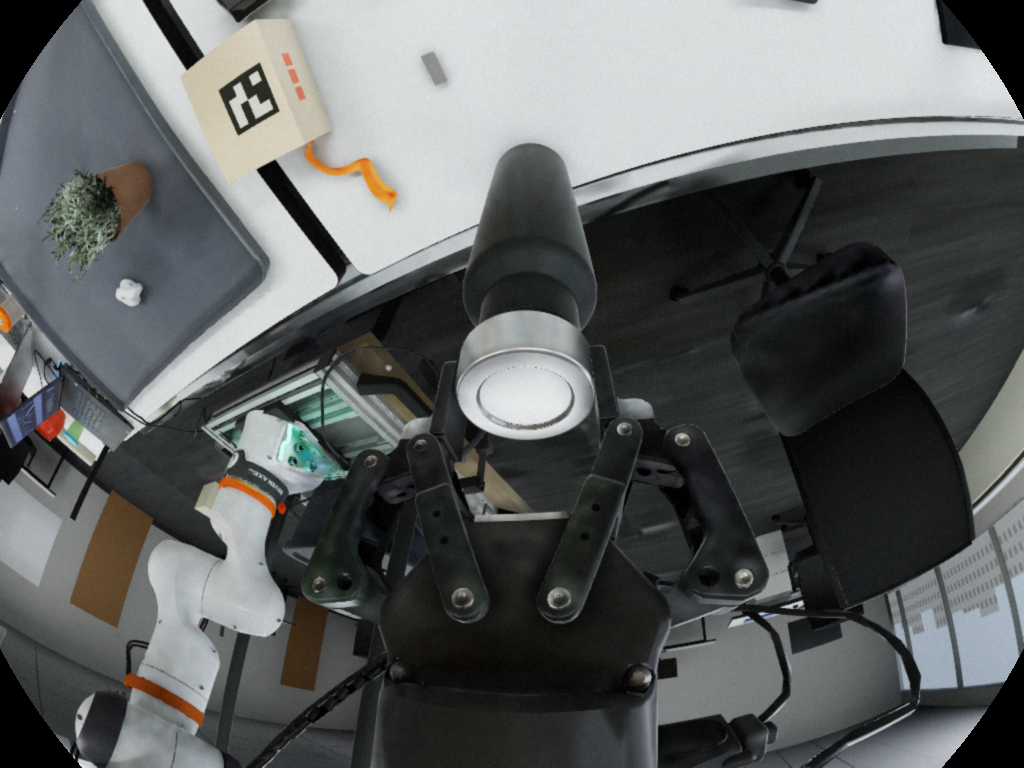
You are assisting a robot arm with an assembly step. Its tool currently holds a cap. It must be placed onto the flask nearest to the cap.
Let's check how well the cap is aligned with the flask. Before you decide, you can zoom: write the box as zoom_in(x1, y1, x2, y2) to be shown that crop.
zoom_in(400, 230, 630, 460)
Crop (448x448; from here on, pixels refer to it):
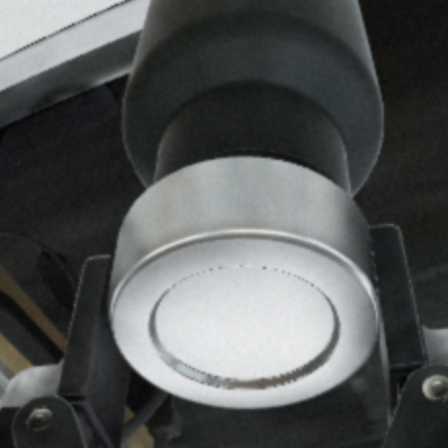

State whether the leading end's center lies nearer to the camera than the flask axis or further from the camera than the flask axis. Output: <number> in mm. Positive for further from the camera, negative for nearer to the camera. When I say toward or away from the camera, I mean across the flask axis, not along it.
-2

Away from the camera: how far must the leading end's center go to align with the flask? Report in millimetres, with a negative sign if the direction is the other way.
2

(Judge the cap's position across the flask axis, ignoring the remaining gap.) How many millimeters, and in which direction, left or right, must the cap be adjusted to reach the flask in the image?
1 mm, right

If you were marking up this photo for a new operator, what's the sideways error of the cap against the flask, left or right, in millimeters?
Left, 1 mm

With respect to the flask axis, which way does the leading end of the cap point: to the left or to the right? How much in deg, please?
0°

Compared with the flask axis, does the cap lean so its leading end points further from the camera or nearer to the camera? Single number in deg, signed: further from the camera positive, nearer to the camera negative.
-1
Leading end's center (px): (245, 257)
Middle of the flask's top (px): (251, 233)
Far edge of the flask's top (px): (249, 304)
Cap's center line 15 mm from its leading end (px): (245, 308)
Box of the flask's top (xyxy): [146, 148, 355, 304]
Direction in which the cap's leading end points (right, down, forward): [0.03, -0.74, 0.67]
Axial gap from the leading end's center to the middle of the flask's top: 10 mm
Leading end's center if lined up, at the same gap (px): (250, 265)
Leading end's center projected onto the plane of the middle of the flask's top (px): (246, 225)
